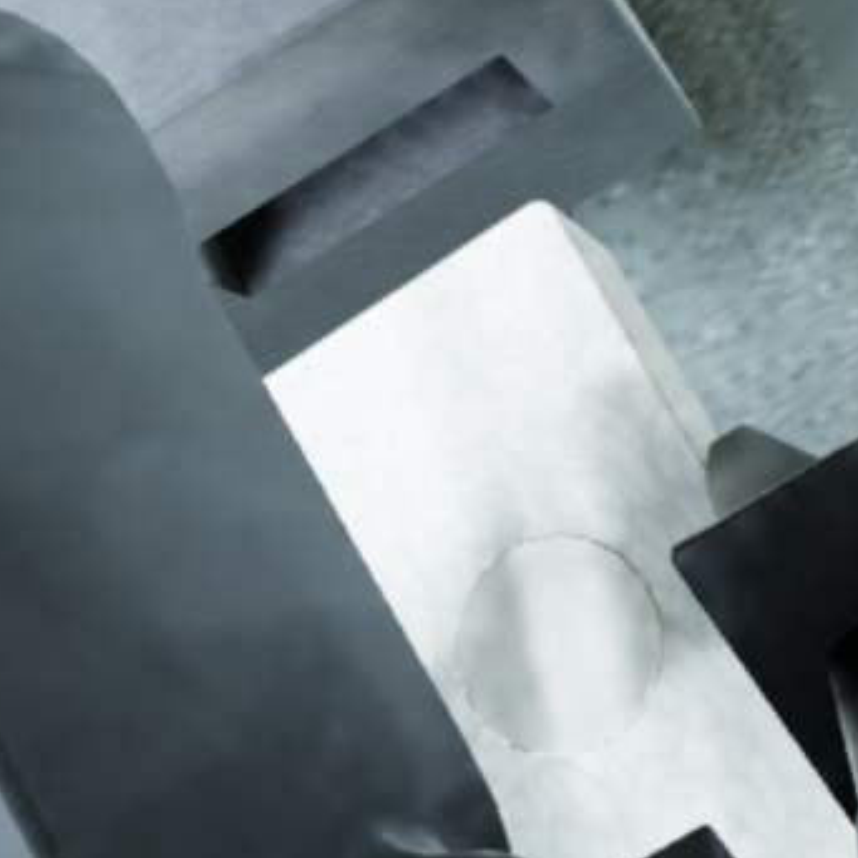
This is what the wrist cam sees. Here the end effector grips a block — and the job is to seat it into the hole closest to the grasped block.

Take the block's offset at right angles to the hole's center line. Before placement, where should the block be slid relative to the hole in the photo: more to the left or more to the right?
It should be slid more to the right.

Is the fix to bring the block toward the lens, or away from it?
Away from the lens, 1.6 mm.

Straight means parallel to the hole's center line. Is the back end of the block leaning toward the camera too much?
Yes

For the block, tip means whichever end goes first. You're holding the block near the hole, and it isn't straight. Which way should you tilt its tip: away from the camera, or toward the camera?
toward

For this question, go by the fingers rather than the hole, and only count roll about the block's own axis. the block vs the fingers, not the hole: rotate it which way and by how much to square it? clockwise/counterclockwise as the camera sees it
counterclockwise, 2°

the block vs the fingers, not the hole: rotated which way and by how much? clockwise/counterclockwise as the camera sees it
clockwise, 2°
